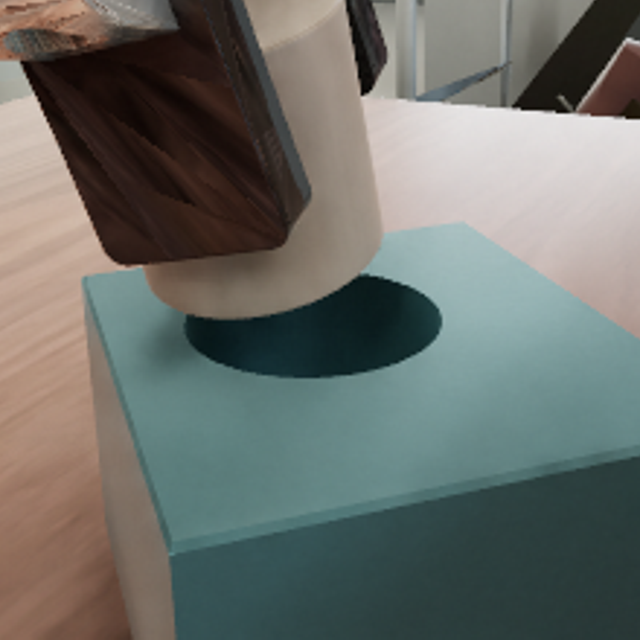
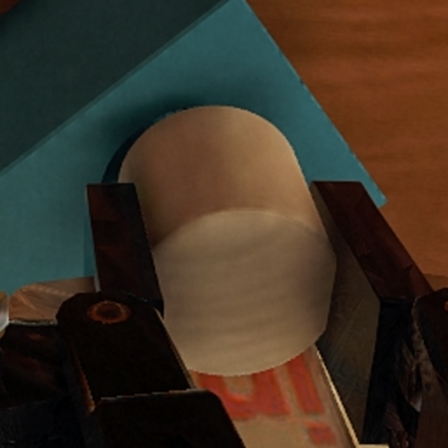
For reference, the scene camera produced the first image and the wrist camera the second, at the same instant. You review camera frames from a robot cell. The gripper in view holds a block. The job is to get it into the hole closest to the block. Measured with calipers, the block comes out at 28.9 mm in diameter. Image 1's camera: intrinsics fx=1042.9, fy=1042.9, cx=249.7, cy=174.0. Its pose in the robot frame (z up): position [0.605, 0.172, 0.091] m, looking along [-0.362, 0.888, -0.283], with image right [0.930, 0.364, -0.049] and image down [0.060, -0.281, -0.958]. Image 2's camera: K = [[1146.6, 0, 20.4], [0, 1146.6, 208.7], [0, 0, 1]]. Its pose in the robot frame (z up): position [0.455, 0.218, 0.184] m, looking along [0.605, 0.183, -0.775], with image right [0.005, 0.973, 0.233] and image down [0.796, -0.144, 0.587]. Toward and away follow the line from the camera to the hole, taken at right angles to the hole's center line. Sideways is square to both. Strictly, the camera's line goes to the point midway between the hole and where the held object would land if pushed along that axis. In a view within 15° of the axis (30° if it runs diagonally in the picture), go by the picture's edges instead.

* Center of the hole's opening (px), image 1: (312, 318)
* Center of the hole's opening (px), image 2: (186, 184)
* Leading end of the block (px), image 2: (207, 184)
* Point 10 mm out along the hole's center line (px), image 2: (207, 219)
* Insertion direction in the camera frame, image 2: [-0.23, -0.59, 0.78]
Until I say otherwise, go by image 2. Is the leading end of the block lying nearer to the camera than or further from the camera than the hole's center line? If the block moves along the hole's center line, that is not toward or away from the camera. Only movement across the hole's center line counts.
Nearer
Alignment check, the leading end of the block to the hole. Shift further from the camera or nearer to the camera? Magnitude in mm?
5.0 mm further
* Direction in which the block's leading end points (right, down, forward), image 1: [0.21, 0.87, 0.45]
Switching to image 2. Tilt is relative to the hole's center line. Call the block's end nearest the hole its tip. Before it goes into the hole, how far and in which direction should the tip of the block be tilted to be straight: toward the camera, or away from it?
10.7° toward the camera
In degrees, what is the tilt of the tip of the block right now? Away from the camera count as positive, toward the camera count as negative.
+10.7°
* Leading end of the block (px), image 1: (264, 248)
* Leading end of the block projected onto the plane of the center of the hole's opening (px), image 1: (267, 313)
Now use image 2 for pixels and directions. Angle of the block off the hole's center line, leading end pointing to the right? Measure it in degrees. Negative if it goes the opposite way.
9.3
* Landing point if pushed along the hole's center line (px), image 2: (189, 155)
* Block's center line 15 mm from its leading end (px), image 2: (221, 237)
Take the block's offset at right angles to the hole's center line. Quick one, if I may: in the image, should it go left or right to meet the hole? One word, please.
left
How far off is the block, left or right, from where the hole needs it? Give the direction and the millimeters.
2.9 mm right
